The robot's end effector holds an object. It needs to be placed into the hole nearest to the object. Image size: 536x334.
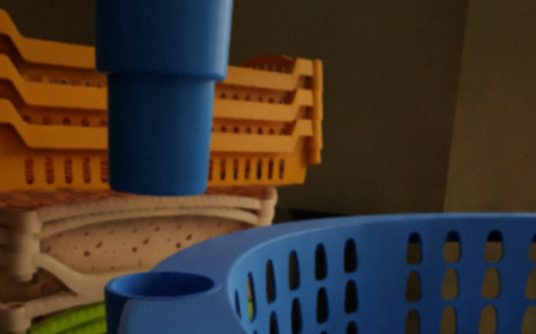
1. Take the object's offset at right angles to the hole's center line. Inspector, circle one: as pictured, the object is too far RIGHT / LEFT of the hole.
Left
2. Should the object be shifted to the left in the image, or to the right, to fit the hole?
It should be shifted to the right.
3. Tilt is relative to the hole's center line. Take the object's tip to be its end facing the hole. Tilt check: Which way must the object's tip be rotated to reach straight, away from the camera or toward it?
The tip must be rotated 5° toward the camera.
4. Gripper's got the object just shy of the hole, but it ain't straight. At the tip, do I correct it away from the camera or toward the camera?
Toward
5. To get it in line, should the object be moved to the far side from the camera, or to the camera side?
To the far side from the camera, 5 mm.
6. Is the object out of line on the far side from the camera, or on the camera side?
On the camera side, 5 mm.
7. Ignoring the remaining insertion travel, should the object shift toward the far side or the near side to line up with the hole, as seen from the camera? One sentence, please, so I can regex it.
It should shift toward the far side.
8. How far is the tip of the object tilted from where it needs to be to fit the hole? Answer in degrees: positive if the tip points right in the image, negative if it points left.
-3°
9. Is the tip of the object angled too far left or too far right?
Too far left
